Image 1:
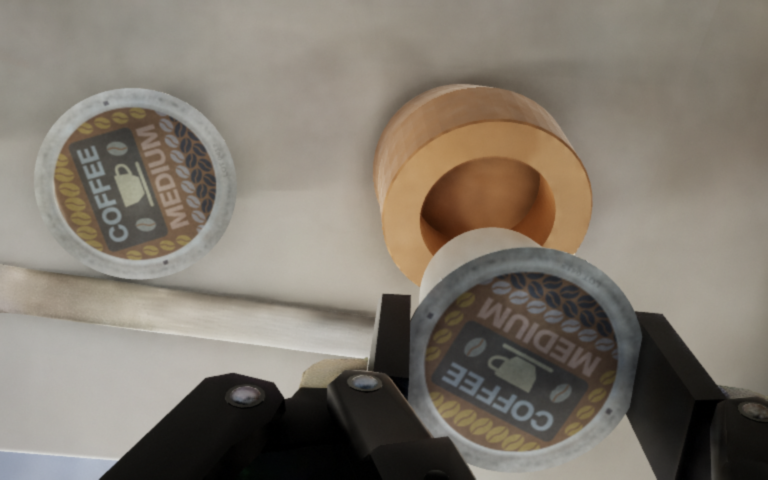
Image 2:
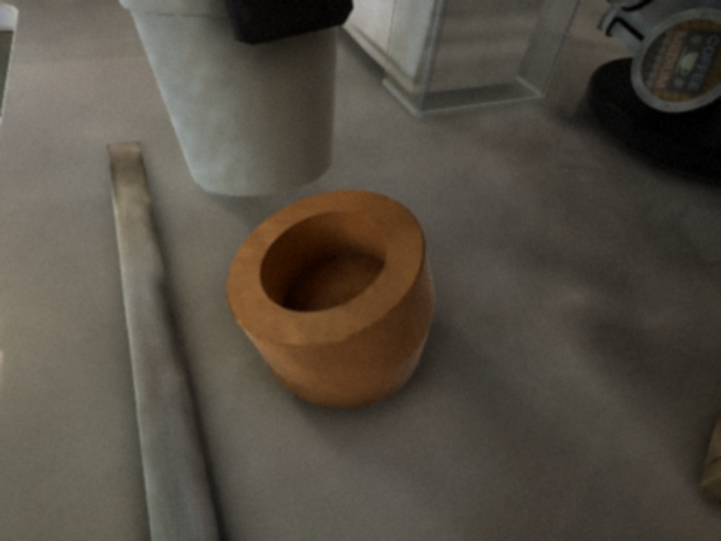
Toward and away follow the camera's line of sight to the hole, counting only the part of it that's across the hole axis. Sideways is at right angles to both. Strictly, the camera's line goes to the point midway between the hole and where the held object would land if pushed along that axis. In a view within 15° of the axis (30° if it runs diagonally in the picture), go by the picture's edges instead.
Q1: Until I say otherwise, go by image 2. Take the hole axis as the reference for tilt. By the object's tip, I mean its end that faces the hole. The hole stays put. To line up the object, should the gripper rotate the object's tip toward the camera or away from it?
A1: Rotate the tip 6° away from the camera.
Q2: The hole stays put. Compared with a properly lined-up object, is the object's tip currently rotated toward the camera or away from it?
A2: The tip is rotated 6° toward the camera.
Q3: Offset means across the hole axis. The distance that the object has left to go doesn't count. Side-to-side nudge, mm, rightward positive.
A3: 4.0 mm
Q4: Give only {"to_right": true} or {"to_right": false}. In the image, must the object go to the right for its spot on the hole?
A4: {"to_right": true}
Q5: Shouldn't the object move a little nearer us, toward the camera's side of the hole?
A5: Yes
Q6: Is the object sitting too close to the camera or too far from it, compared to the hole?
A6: Too far
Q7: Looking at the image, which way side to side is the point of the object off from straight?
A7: Left
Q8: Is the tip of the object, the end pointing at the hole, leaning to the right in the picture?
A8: No
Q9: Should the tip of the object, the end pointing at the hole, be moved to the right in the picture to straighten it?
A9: Yes
